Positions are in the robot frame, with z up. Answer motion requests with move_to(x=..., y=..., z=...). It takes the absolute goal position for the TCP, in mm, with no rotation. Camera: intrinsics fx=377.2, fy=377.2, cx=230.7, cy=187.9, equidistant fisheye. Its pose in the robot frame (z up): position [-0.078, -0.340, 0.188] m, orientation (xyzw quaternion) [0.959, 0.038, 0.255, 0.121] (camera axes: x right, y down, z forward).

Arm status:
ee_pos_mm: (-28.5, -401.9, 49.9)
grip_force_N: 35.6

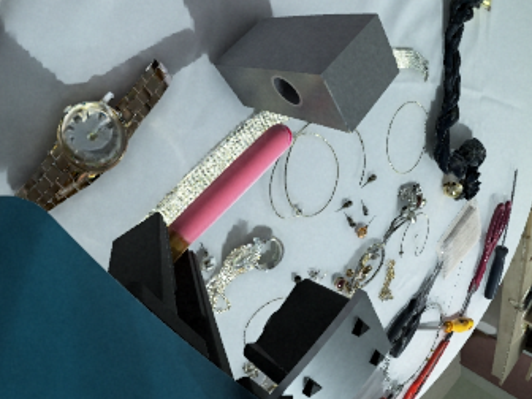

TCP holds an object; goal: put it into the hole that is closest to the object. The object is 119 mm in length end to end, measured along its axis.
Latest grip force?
35.6 N
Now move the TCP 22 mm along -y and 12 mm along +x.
move_to(x=-16.5, y=-423.9, z=49.9)
